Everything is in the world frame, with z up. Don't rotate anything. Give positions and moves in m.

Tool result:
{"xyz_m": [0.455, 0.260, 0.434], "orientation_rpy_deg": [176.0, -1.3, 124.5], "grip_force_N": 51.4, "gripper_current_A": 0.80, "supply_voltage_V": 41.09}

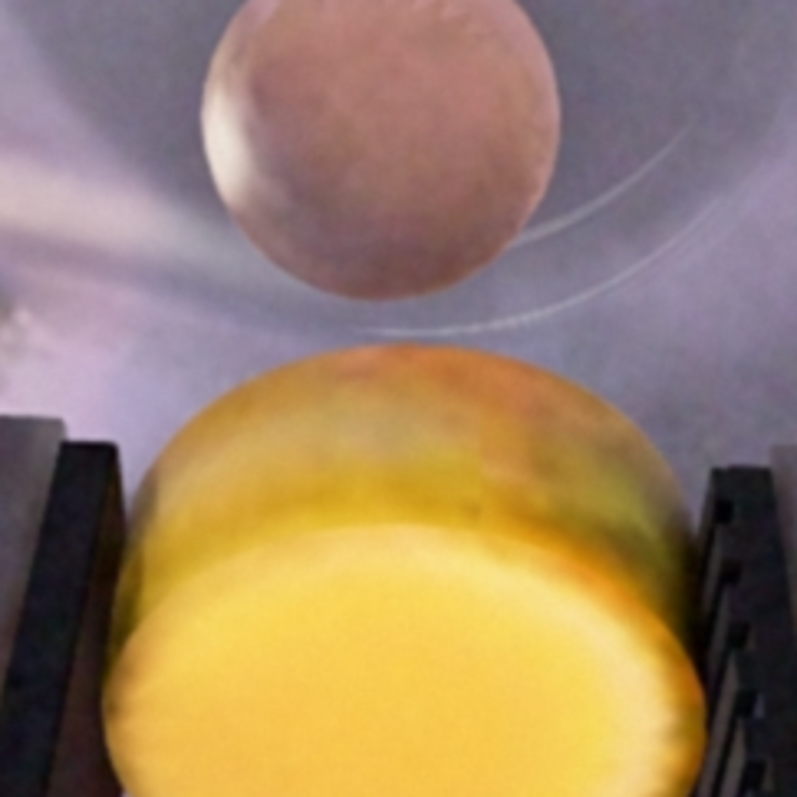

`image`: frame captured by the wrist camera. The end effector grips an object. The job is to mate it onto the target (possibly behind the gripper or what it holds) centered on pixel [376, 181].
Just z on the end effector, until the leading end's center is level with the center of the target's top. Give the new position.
[0.455, 0.260, 0.405]
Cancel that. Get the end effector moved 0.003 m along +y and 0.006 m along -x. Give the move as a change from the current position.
[-0.006, 0.003, 0.000]
